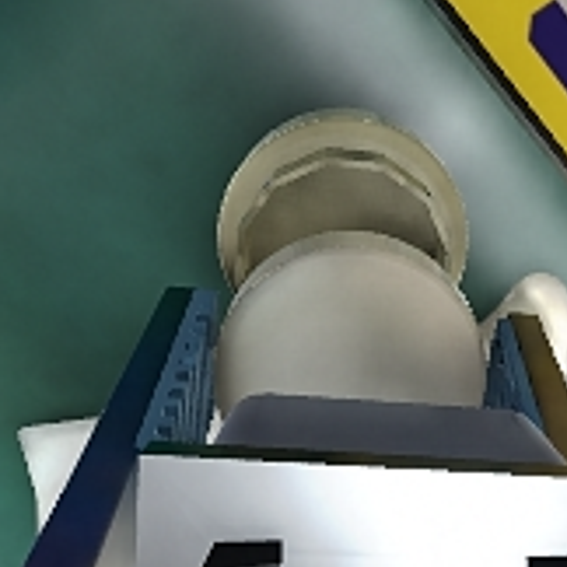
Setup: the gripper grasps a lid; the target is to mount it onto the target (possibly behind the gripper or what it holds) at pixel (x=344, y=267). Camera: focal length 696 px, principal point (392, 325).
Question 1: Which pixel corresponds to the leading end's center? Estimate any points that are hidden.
(350, 354)

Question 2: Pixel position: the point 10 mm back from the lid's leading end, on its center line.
(351, 372)

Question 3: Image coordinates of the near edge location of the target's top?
(344, 157)

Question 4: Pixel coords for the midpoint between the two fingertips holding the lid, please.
(352, 353)

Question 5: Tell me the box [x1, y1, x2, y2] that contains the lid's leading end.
[222, 230, 474, 465]

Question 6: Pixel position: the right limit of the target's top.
(452, 268)

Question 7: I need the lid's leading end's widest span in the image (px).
252

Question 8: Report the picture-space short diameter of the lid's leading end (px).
235

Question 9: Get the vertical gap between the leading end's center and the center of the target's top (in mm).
8.7

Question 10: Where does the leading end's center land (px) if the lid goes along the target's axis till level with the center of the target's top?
(350, 337)

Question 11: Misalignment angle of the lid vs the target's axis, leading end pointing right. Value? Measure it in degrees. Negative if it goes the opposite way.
-1

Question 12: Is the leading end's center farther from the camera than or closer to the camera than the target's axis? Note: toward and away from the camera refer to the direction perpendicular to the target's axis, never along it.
farther

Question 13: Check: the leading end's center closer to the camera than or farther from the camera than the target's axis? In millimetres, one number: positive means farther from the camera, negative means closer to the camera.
+16.0

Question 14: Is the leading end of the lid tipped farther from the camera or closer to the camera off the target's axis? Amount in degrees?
6 deg farther

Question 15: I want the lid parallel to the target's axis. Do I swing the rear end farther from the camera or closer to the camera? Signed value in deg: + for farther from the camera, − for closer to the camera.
+6
